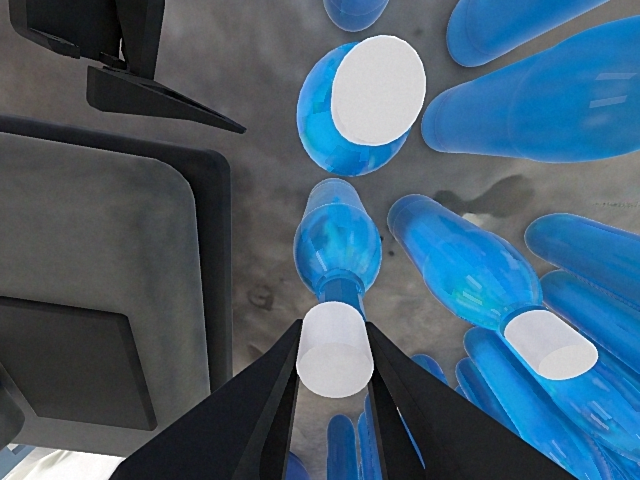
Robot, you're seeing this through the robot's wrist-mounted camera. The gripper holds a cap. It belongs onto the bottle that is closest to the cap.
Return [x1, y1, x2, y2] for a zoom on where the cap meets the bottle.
[290, 260, 440, 410]
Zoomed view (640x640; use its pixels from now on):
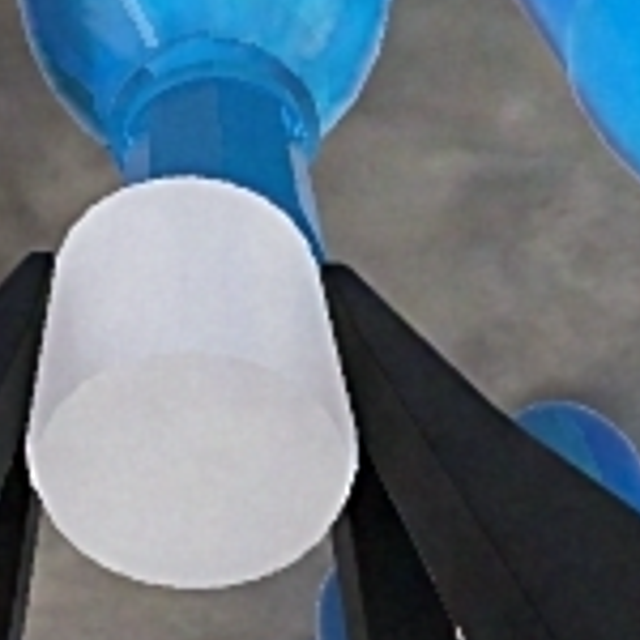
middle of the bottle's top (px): [223, 260]
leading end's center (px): [185, 291]
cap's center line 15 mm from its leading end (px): [188, 396]
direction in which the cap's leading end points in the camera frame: [0.04, -0.32, 0.95]
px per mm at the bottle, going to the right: 8.1
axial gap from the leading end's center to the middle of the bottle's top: 7.7 mm
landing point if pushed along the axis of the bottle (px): [183, 241]
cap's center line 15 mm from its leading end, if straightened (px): [188, 408]
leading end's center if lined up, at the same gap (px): [226, 310]
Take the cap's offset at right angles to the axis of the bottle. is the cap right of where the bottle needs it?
no
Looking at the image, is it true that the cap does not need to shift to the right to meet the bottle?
No
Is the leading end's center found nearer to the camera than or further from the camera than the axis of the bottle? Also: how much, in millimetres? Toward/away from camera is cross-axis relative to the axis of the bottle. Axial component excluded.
3.2 mm nearer
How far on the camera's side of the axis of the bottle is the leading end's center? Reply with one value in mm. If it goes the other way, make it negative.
3.2
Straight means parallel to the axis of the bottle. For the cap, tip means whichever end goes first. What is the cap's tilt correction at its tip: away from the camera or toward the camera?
The tip needs 6.2° toward the camera.
